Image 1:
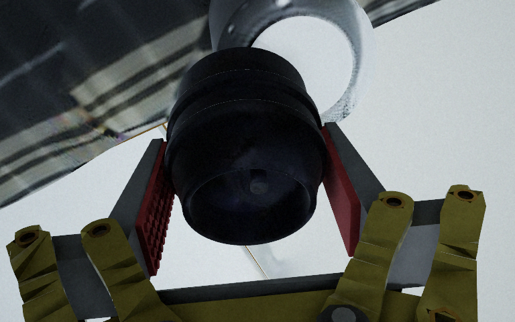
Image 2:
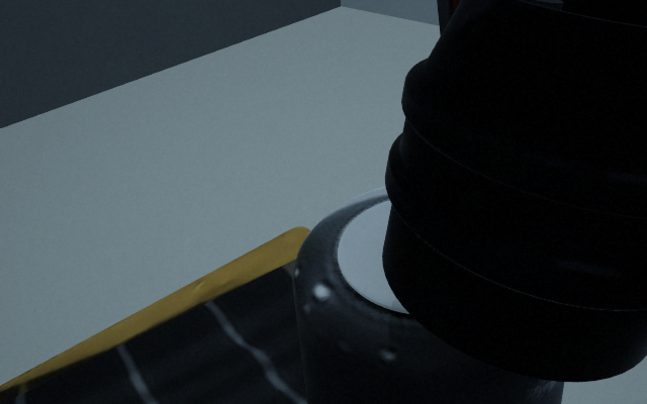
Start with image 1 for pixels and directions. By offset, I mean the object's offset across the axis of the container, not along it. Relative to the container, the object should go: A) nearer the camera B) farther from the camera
A
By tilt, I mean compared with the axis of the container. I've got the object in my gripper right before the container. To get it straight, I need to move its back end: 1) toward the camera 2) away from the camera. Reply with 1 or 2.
1
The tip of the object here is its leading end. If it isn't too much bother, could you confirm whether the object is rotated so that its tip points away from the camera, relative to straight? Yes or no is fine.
No
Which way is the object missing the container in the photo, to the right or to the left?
It's missing it to the left.
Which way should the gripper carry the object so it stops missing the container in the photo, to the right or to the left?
It should carry it to the right.
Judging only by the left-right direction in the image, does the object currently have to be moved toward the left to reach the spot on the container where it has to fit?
No
